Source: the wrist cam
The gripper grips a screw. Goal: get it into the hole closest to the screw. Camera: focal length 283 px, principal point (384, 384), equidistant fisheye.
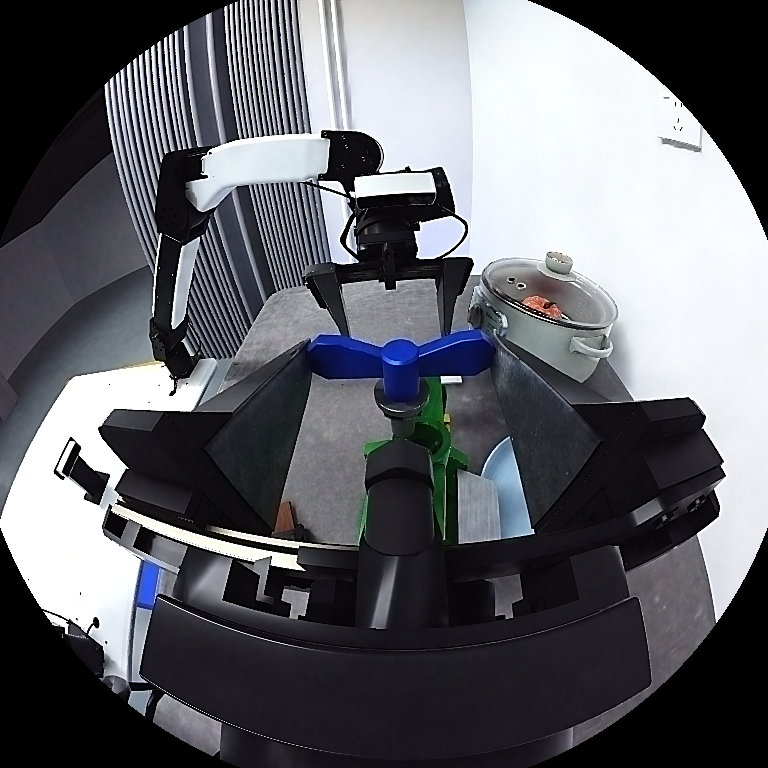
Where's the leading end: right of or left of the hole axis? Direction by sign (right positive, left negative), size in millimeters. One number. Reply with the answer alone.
-9.5
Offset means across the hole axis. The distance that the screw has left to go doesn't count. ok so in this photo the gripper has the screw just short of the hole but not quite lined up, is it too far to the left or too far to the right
too far to the left
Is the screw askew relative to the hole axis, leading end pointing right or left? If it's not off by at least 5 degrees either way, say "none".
none
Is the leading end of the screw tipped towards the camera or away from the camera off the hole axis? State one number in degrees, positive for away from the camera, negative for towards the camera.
+1
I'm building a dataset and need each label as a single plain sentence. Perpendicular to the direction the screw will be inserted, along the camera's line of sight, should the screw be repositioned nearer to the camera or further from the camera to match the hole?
It should be repositioned nearer to the camera.
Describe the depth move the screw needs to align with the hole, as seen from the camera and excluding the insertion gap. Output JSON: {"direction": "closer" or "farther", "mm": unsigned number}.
{"direction": "closer", "mm": 5.3}
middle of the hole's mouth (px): (421, 438)
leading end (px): (403, 429)
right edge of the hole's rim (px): (441, 438)
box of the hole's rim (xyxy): [401, 423, 441, 456]
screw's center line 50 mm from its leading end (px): (400, 354)
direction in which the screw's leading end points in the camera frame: [0.07, 0.69, 0.72]
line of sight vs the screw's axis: 34 degrees
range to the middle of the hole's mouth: 14.3 cm
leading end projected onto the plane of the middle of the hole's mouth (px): (403, 430)
